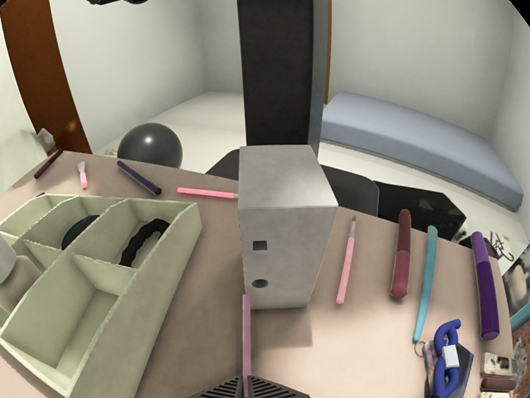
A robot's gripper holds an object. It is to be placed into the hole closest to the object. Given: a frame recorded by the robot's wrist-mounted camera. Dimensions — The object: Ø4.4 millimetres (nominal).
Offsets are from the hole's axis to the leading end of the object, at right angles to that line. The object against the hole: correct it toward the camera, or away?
toward the camera
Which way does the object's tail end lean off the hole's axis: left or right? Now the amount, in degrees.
0 deg
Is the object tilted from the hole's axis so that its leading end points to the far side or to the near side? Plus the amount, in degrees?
15 deg to the near side
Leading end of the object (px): (246, 294)
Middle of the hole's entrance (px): (260, 283)
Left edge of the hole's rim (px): (251, 284)
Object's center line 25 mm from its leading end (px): (246, 334)
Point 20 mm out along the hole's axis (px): (261, 314)
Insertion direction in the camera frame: [0.03, -0.71, 0.71]
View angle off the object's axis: 75 deg
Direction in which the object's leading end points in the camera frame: [0.00, -0.86, 0.51]
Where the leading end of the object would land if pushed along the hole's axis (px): (246, 290)
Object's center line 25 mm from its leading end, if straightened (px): (246, 331)
